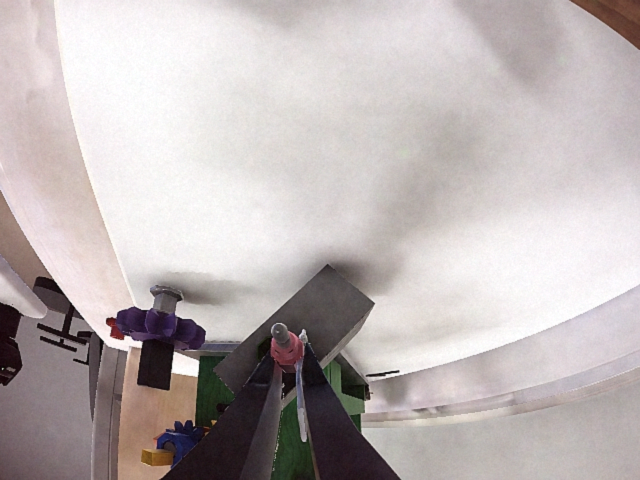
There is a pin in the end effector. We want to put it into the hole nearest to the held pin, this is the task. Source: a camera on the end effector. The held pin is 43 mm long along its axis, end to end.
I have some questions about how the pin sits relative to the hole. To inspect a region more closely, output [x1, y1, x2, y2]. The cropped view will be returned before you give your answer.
[220, 310, 350, 440]
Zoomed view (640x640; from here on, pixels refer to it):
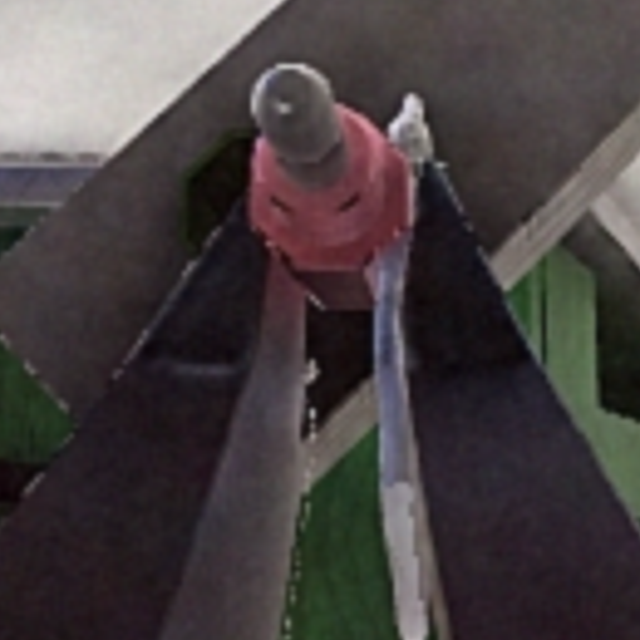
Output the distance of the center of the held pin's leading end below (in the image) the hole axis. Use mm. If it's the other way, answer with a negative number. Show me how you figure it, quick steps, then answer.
Leading end at (351, 245), hole at (263, 210)
Gap along the axis ≈ 2.8 mm
Pushed straight in, it lands at (353, 251)
Its miss has a component of 38.2 px down in the image
Scale that way ≈ 12.65 px/mm
Offset = 38.2 / 12.65 = 3.0 mm
So: 3.0
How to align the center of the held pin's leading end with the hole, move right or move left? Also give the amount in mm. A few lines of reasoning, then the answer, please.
Leading end at (351, 245), hole at (263, 210)
Gap along the axis ≈ 2.8 mm
Pushed straight in, it lands at (353, 251)
Its miss has a component of 91.9 px right
Scale that way ≈ 13.1 px/mm
Offset = 91.9 / 13.1 = 7.0 mm
So: left, 7.0 mm
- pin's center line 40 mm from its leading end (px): (292, 104)
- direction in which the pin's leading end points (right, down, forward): [-0.01, 0.53, 0.85]
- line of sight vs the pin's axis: 11°
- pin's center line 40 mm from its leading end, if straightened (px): (308, 109)
